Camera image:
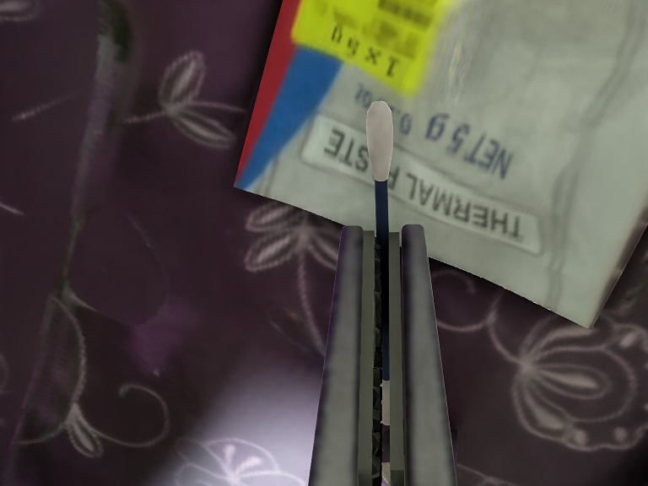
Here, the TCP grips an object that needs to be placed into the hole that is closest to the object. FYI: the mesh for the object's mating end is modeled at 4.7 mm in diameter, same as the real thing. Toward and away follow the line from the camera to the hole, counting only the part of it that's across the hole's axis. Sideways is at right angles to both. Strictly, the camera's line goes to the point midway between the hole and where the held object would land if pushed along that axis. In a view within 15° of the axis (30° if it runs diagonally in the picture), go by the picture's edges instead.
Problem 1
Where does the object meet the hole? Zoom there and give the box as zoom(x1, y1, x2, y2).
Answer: zoom(270, 316, 440, 486)
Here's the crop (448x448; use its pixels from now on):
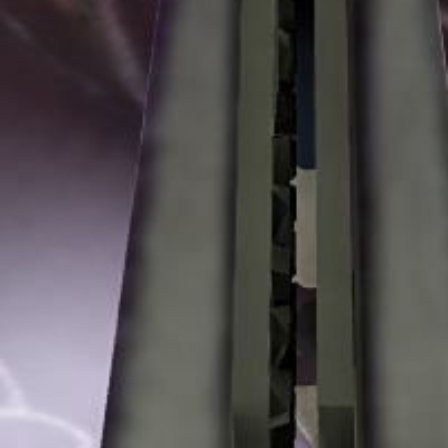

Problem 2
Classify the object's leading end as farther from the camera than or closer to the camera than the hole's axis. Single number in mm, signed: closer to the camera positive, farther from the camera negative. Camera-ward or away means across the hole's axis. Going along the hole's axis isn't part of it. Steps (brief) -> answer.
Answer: Leading end at (310, 281), hole at (318, 326)
Gap along the axis ≈ 1.6 mm
Pushed straight in, it lands at (318, 293)
Its miss has a component of 28.2 px farther from the camera
Scale that way ≈ 8.49 px/mm
Offset = 28.2 / 8.49 = 3.3 mm
=> -3.3

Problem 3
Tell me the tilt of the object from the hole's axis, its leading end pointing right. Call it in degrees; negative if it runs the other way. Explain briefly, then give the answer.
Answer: Leading end at (310, 281)
30 mm back along its center line: (304, 24)
If it were straight, that would be at (161, 45)
The difference has a component of 130.1 px right
At about 12.77 px/mm, that's 130.1 / 12.77 = 10.2 mm
Its rear end leans asin(10.2 / 30) = 20° that way, so its leading end points left
=> -20

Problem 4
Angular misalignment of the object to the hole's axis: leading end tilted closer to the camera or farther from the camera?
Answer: Farther

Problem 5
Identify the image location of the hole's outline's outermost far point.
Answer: (304, 303)

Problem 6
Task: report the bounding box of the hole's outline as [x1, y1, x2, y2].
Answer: [284, 295, 353, 357]

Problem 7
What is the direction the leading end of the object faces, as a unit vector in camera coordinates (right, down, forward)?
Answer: [0.07, 0.80, 0.59]
